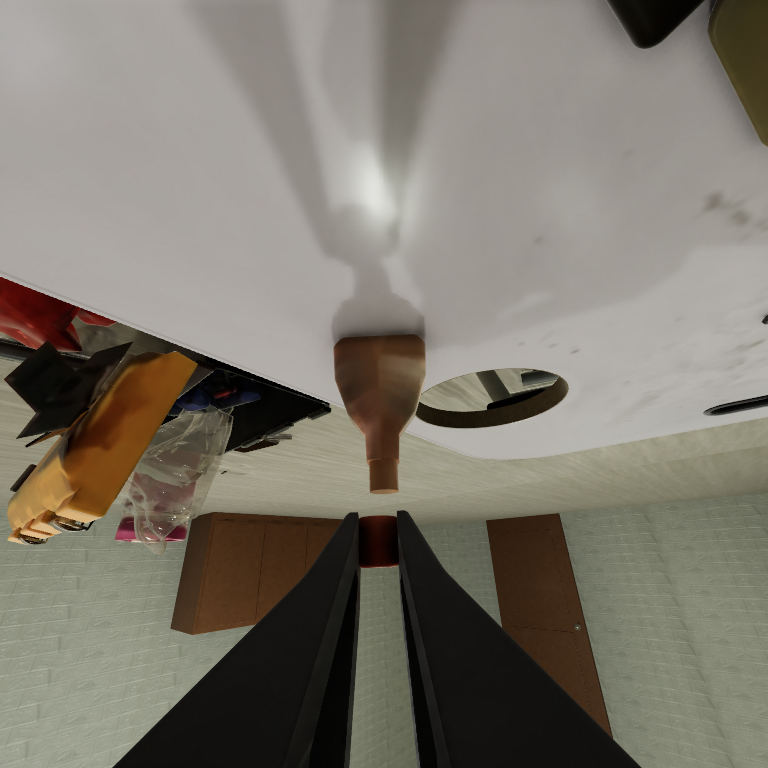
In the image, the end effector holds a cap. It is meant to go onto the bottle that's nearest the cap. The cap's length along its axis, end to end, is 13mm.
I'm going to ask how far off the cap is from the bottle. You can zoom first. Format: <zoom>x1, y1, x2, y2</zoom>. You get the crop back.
<zoom>290, 450, 430, 590</zoom>
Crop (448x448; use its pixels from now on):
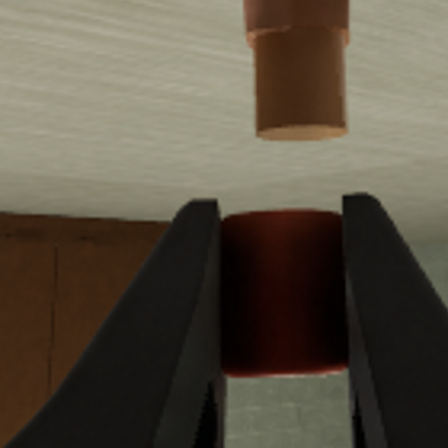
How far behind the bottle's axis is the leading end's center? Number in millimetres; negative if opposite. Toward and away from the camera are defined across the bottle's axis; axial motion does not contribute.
-2
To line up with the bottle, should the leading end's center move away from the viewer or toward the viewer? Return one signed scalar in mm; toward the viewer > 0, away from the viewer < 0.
-2
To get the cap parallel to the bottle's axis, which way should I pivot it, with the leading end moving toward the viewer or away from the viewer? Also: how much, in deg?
0°
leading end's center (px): x=281, y=215
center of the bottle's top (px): x=301, y=134
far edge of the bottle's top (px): x=301, y=141
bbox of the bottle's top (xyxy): [254, 125, 348, 141]
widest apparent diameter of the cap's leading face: 134 px
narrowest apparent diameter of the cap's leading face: 14 px
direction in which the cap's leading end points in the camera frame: [-0.04, -0.89, 0.45]
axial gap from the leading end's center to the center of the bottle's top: 8 mm
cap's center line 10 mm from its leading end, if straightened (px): x=284, y=332
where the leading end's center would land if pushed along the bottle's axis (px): x=279, y=131
